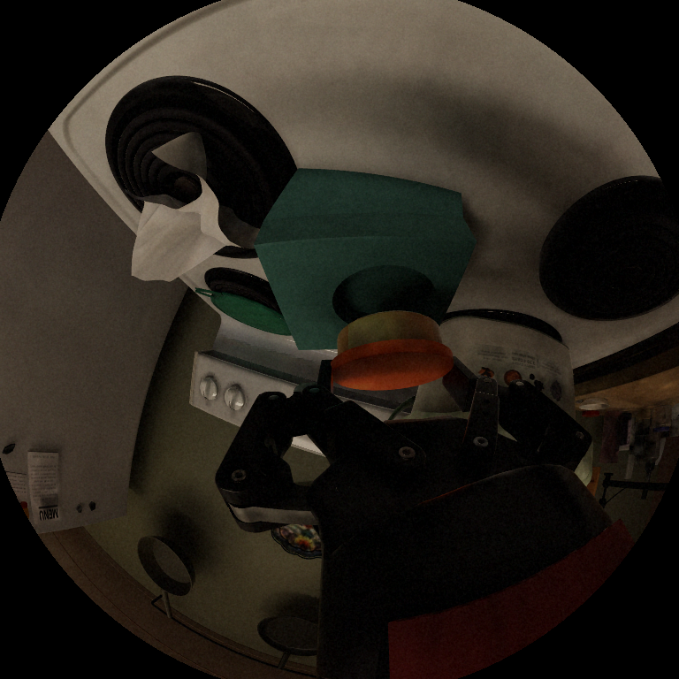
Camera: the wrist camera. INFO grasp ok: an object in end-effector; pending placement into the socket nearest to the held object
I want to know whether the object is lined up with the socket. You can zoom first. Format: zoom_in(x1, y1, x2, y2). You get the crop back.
zoom_in(260, 220, 440, 400)
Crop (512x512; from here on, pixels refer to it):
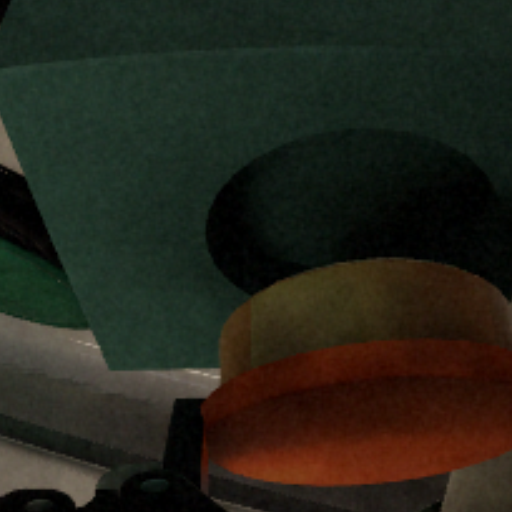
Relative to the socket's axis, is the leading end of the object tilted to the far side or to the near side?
Near side
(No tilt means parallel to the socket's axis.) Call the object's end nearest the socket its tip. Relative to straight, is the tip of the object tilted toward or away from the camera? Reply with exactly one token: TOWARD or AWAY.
TOWARD
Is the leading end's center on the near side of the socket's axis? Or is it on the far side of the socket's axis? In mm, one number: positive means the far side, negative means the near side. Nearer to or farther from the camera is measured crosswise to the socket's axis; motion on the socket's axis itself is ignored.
10.0
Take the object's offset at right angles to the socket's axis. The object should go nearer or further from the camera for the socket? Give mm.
Nearer, 10.0 mm.
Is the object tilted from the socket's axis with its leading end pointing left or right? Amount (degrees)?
Left, 1°
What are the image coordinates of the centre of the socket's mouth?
(354,237)
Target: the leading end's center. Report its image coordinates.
(365,331)
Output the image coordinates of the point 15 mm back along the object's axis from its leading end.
(371,391)
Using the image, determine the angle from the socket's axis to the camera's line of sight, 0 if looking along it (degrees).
52°
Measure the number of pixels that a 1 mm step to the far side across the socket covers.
2.6
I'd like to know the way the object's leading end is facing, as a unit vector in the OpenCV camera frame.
[-0.01, -0.90, 0.43]
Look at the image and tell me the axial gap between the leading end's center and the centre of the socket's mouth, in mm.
20.2 mm
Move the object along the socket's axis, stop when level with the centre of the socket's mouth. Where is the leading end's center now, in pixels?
(358,261)
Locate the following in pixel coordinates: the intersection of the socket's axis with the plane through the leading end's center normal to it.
(362,309)
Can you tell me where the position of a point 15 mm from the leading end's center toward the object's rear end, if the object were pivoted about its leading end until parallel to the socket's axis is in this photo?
(370,389)
